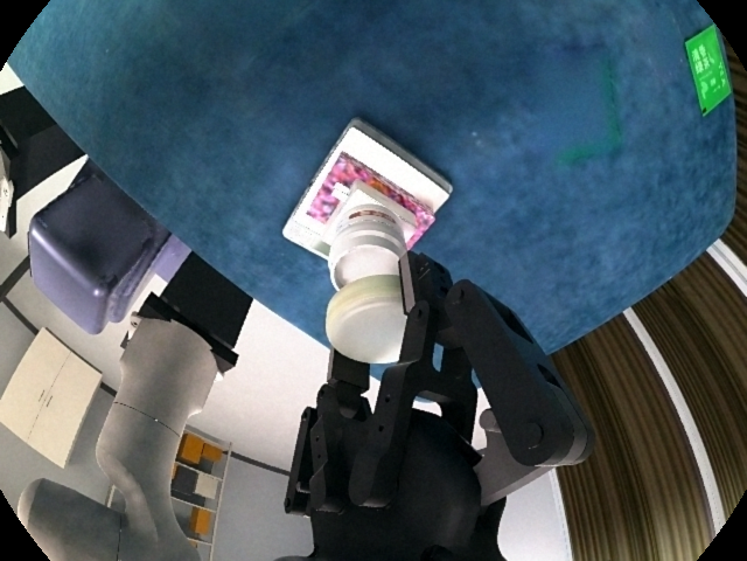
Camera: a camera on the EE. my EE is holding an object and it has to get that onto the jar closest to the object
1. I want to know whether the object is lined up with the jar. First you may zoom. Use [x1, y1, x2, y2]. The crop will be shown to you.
[270, 230, 450, 410]
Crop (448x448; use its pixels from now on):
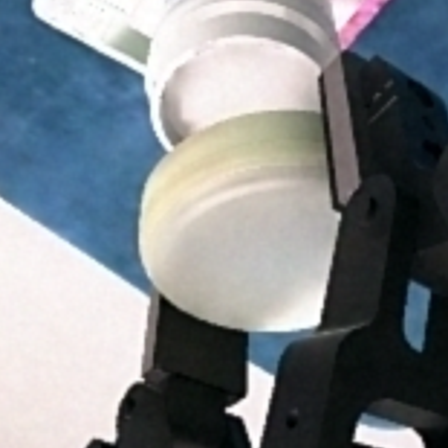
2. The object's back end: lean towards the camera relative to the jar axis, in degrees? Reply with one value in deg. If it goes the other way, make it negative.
-2
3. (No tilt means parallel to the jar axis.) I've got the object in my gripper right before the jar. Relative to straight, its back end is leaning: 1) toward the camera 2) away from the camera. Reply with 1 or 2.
2
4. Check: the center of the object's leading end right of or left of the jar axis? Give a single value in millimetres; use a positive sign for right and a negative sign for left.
7.1
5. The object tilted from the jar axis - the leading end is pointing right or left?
left
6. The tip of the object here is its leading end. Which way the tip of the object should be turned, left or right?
It should be turned to the right.
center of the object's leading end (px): (277, 210)
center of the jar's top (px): (244, 115)
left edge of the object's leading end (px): (142, 216)
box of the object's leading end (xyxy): [141, 109, 410, 288]
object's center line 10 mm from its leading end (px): (281, 249)
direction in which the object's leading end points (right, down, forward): [-0.06, -0.68, 0.74]
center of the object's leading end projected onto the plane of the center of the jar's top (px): (274, 117)
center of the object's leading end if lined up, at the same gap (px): (242, 208)
